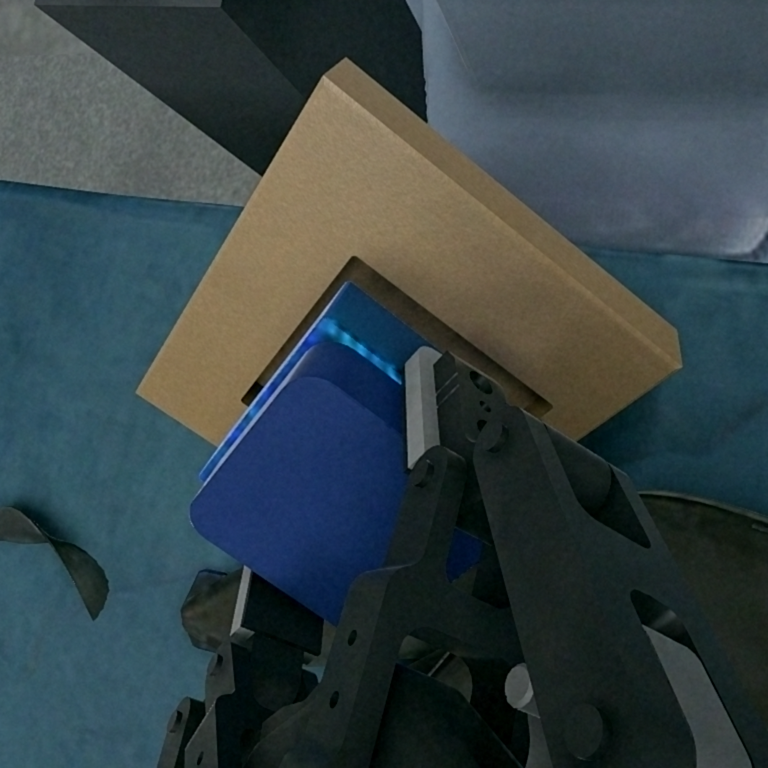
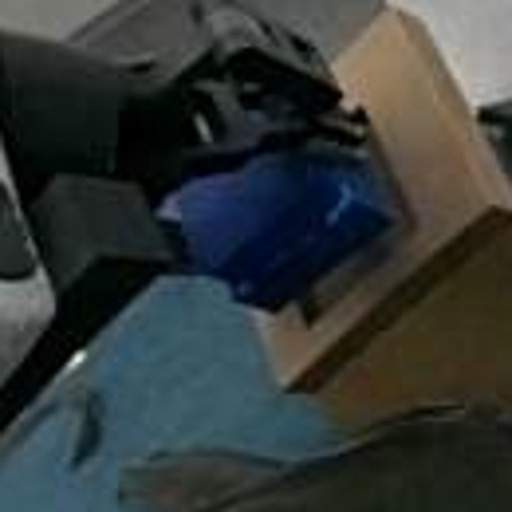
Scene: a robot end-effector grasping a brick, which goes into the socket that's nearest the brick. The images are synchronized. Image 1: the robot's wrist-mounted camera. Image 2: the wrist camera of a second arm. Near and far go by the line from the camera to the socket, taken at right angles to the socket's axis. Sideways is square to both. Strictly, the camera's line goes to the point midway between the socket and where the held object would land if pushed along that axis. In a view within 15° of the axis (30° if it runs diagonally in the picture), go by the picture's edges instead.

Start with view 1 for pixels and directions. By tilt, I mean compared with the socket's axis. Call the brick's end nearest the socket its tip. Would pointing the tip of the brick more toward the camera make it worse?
No

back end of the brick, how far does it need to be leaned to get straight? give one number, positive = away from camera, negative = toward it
+9°
